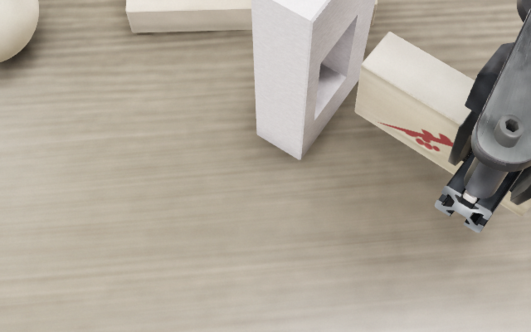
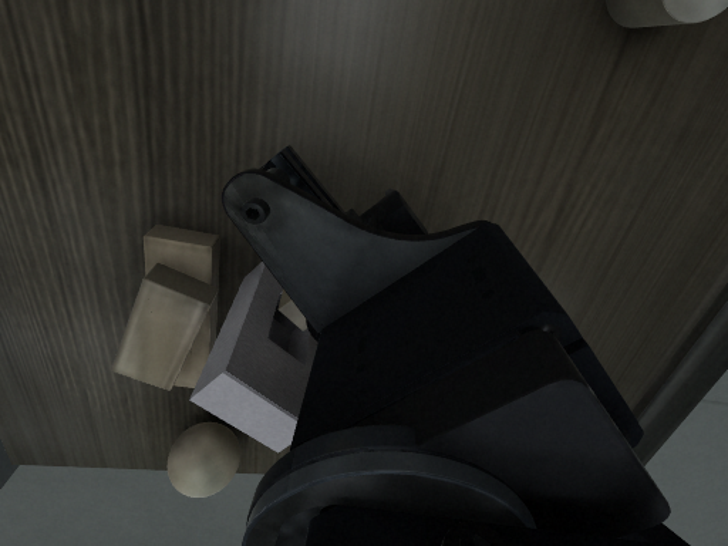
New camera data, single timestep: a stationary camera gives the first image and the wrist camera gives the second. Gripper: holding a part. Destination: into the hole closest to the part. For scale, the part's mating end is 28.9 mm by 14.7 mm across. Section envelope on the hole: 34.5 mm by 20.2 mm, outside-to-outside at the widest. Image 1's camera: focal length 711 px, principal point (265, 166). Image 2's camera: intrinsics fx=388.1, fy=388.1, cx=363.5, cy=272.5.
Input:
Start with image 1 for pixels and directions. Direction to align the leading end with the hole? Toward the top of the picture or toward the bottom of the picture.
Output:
down
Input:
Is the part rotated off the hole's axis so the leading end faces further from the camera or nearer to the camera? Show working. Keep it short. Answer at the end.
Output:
If it were straight, the part would be seen about 80° from end-on
It's seen about 76° from end-on
Its rear end leans 80 - 76 = 4° nearer to the camera, so its leading end points further from the camera
Answer: further
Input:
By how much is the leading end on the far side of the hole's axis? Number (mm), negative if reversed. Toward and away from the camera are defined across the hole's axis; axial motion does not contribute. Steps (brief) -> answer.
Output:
Image 1: leading end at (370, 73), hole at (334, 70)
Image 2: leading end at (294, 300), hole at (292, 325)
Let g be the gap along the axis, d the offset away from image 1's camera, and s the offset downward in image 1
s ≈ -4.6 mm
In image 1 it looks 10.0 mm out along the axis: 0.97 g + 0.22 d = 10.0
In image 2 it looks -7.9 mm across the axis (down is positive): -0.81 d + 0.58 s = -7.9
Solving: g = 8.8 mm, d = 6.5 mm
Answer: 6.5
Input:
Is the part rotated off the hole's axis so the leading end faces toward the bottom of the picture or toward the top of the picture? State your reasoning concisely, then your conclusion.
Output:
Leading end at (370, 73)
30 mm back along its center line: (453, 124)
If it were straight, that would be at (456, 120)
The difference has a component of 4.2 px toward the bottom of the picture
At about 3.39 px/mm, that's 4.2 / 3.39 = 1.2 mm
Its rear end leans asin(1.2 / 30) = 2° that way, so its leading end points toward the top of the picture
Answer: up
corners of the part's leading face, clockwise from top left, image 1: (388, 30), (378, 81), (353, 112), (360, 64)
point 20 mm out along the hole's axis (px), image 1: (391, 102)
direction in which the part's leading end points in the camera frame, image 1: [-0.79, -0.54, 0.29]
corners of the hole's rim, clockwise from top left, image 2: (280, 290), (311, 316), (305, 365), (267, 338)
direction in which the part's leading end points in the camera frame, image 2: [-0.79, 0.54, 0.31]
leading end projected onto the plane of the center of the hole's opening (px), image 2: (280, 312)
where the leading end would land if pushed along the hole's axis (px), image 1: (346, 59)
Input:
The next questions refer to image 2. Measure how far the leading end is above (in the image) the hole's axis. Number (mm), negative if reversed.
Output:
7.9
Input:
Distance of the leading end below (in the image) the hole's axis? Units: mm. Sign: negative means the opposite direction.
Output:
-7.9
